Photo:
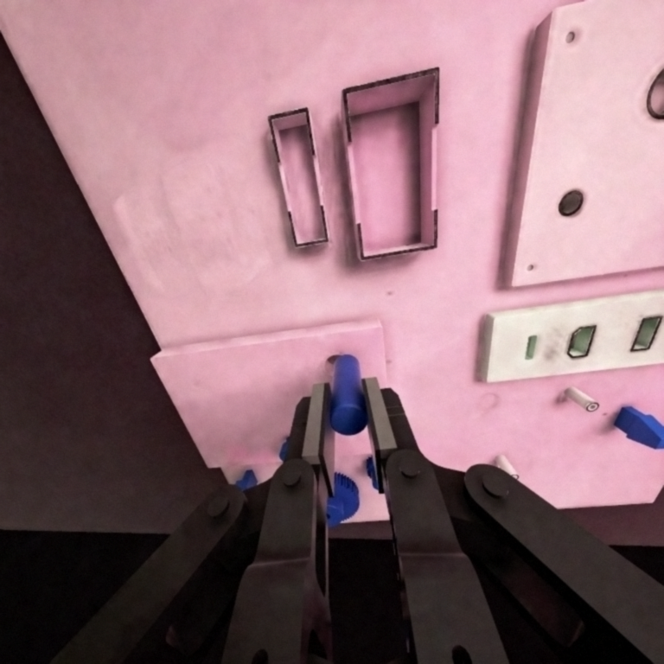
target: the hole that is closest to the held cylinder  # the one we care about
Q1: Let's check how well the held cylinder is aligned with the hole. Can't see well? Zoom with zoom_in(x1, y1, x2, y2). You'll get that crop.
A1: zoom_in(270, 320, 400, 450)
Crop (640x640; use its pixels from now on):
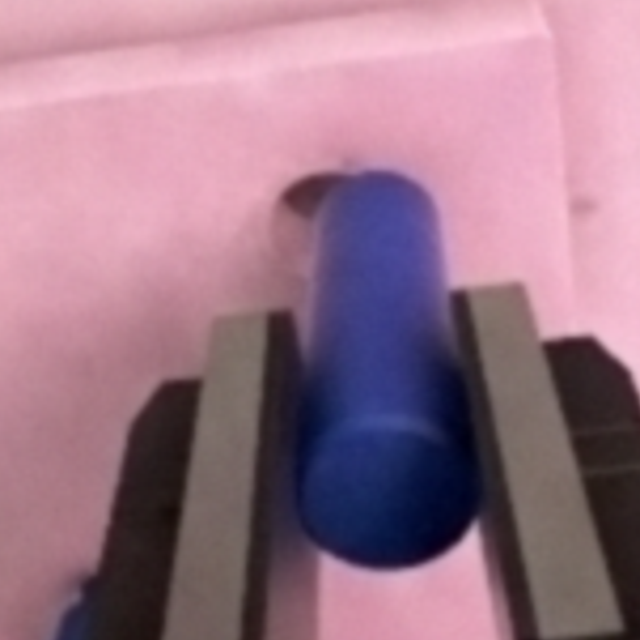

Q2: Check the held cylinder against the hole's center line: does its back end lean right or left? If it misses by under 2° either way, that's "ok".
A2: ok

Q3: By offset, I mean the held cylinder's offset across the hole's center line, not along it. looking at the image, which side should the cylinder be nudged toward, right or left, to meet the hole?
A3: left

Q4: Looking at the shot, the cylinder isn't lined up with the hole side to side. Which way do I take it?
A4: Left

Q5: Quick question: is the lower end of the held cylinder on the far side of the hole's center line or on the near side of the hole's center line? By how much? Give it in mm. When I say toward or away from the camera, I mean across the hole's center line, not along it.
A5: near side, 4.9 mm

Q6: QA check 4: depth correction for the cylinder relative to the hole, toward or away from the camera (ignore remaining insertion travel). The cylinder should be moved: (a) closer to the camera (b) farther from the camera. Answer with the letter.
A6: b

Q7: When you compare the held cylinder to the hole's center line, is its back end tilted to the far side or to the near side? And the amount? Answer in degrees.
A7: near side, 5°

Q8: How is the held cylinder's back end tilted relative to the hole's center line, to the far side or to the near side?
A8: near side
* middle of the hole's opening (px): (331, 228)
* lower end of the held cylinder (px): (377, 225)
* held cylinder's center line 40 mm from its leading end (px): (383, 432)
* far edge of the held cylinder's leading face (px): (378, 282)
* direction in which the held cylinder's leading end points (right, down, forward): [0.05, -0.32, 0.95]
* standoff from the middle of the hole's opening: 7.4 mm
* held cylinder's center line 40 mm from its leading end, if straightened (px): (391, 463)
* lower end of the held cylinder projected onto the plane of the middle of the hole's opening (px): (375, 195)
